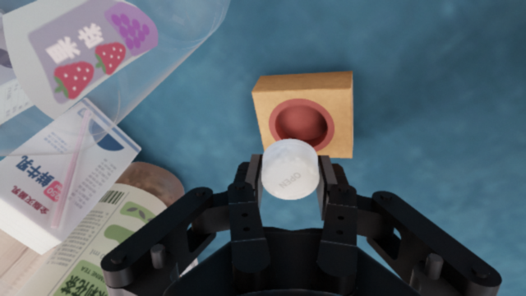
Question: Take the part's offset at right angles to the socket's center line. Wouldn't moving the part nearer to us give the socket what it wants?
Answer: Yes
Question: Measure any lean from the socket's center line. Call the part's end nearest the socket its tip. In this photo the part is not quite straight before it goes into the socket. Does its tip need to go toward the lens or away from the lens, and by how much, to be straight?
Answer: Toward the lens, 3°
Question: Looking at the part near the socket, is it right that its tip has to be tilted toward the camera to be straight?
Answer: Yes
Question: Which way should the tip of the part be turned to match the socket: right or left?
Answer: Right
